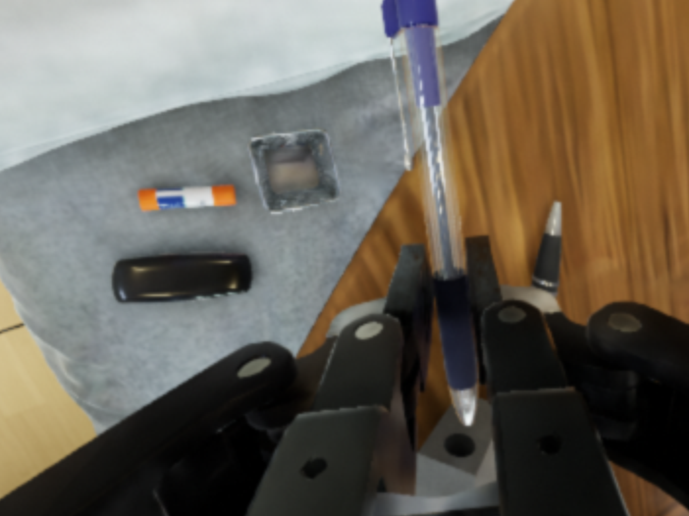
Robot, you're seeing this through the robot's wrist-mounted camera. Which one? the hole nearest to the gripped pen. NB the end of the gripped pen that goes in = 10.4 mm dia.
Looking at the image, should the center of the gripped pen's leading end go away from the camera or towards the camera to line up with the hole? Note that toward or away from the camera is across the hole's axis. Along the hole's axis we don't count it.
Away
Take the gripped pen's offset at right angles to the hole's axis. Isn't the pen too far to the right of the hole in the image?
Yes
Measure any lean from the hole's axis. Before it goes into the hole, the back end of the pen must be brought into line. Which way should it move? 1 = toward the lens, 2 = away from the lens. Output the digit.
2
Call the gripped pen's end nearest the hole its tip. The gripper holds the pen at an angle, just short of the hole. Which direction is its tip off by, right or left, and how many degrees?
Right, 10 degrees
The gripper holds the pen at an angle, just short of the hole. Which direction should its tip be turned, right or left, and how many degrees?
Left, 10 degrees
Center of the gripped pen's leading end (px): (467, 421)
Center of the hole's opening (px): (459, 444)
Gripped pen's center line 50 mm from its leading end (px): (451, 290)
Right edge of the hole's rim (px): (475, 446)
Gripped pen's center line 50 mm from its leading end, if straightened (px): (482, 278)
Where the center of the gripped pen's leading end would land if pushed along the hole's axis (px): (464, 451)
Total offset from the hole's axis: 3.2 mm
